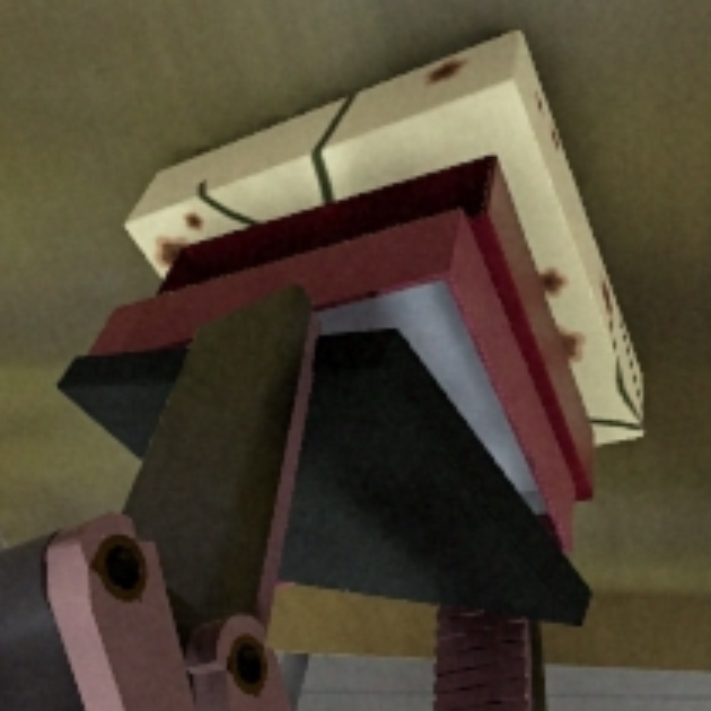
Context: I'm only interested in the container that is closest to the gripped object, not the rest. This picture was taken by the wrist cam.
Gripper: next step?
Tilt the gripped object's rear end 10° to the right and 16° toward the viewer, pivoting on its leading end. Turn it 5° clockwise, as seen from its rear end. Move the gripped object 17.3 mm away from the viewer. Then guide it straight in.
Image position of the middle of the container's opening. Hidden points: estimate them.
(335, 463)
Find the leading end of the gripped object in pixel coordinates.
(332, 472)
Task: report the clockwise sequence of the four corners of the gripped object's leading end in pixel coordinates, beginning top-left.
(74, 354), (398, 324), (594, 591), (295, 555)
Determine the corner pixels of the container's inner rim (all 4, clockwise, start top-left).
(85, 370), (446, 277), (566, 550), (261, 587)
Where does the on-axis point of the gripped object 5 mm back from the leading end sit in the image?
(322, 493)
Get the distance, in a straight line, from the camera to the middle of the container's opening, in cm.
20.3 cm
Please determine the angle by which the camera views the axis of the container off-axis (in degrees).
49°
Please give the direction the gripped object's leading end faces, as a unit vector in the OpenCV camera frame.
[0.38, -0.81, 0.45]
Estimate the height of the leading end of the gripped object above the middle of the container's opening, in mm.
17.4 mm
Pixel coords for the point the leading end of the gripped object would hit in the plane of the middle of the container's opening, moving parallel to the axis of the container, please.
(349, 410)
